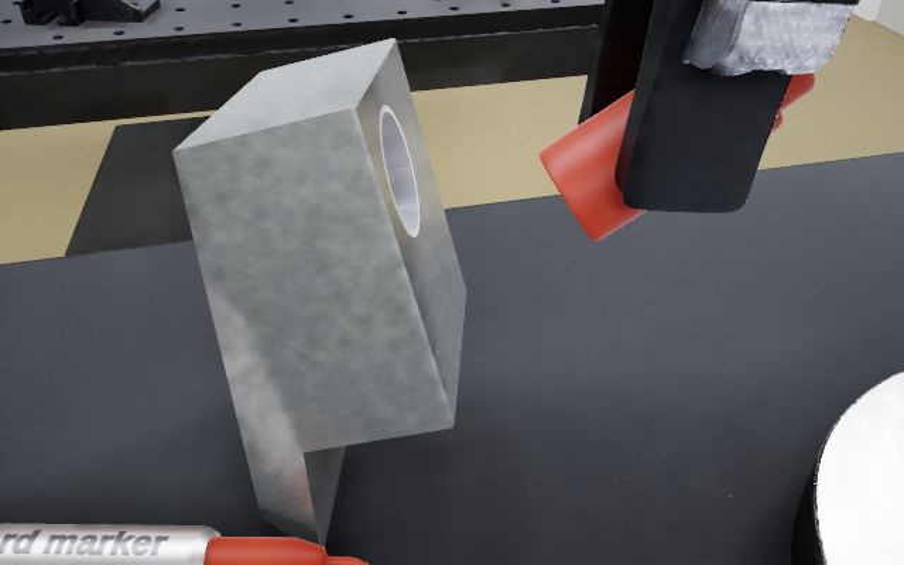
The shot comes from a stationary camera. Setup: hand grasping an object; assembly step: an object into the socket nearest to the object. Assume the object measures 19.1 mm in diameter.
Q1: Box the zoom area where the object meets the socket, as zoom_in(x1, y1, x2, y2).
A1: zoom_in(220, 10, 680, 470)
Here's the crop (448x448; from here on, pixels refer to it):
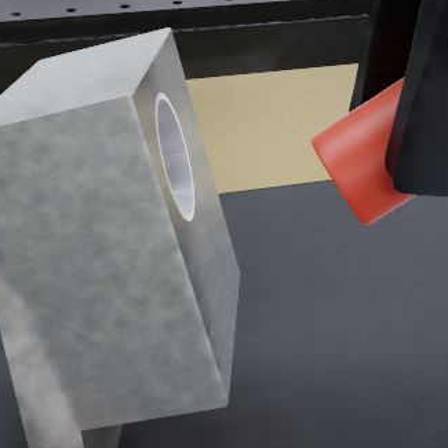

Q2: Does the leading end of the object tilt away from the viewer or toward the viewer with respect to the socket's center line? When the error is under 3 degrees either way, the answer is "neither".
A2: neither

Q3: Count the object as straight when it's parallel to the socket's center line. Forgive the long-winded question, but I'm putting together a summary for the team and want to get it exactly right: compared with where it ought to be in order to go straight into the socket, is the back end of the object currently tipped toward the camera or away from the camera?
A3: Toward

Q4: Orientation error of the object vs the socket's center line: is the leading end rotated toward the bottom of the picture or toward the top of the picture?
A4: down

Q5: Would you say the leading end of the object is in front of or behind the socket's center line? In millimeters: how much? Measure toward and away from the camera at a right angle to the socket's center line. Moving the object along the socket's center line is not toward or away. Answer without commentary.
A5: 7.1 mm in front

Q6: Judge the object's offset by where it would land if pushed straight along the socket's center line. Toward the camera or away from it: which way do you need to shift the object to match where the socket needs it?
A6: Away
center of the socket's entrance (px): [176, 157]
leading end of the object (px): [337, 182]
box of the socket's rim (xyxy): [157, 99, 192, 214]
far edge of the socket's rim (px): [187, 157]
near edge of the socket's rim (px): [163, 158]
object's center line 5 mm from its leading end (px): [361, 167]
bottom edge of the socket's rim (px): [188, 214]
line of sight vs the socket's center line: 78 degrees
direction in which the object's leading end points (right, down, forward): [-0.82, 0.52, 0.23]
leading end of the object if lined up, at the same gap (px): [326, 123]
